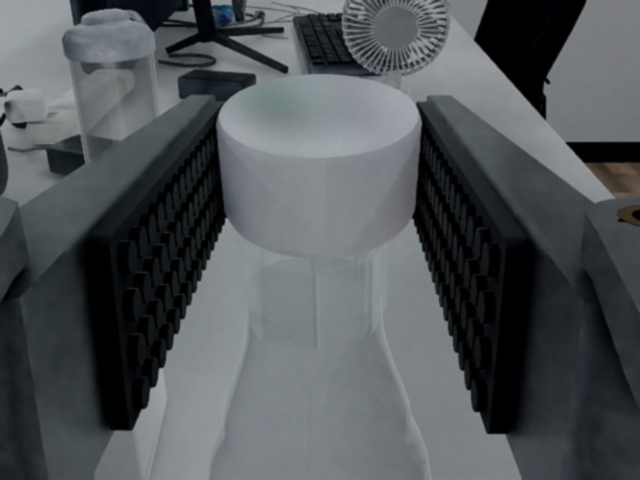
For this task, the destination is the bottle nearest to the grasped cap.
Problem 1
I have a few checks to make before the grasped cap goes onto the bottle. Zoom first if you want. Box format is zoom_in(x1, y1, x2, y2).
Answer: zoom_in(140, 10, 460, 330)
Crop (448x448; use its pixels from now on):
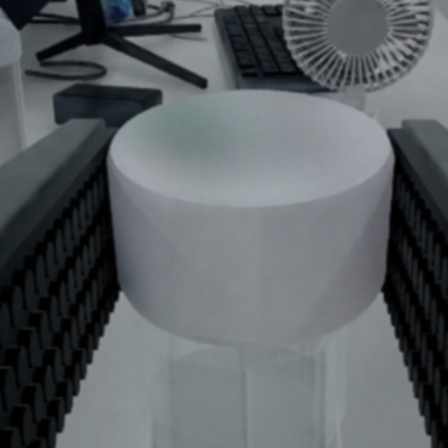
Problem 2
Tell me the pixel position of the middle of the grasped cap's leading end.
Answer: (251, 278)
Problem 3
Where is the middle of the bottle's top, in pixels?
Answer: (239, 318)
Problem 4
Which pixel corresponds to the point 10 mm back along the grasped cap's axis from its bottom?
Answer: (251, 207)
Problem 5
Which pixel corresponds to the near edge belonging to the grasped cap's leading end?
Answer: (253, 354)
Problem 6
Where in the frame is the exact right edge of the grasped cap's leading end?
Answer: (382, 276)
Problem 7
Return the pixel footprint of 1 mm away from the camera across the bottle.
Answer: 3.4
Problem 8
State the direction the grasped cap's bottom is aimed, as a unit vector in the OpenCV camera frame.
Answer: [0.01, 0.83, 0.56]
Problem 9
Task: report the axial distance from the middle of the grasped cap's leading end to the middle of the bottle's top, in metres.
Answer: 0.006
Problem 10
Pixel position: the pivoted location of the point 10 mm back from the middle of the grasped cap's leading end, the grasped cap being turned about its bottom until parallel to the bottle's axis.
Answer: (250, 202)
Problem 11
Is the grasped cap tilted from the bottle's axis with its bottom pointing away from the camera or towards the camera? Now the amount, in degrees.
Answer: 7° away
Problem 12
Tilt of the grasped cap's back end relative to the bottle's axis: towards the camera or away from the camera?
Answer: towards
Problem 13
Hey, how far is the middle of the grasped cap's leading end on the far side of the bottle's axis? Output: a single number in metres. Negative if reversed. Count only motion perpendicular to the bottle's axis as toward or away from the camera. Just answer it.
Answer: -0.002
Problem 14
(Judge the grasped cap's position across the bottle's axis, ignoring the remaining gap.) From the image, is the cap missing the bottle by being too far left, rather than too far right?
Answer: No
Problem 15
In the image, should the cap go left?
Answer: Yes
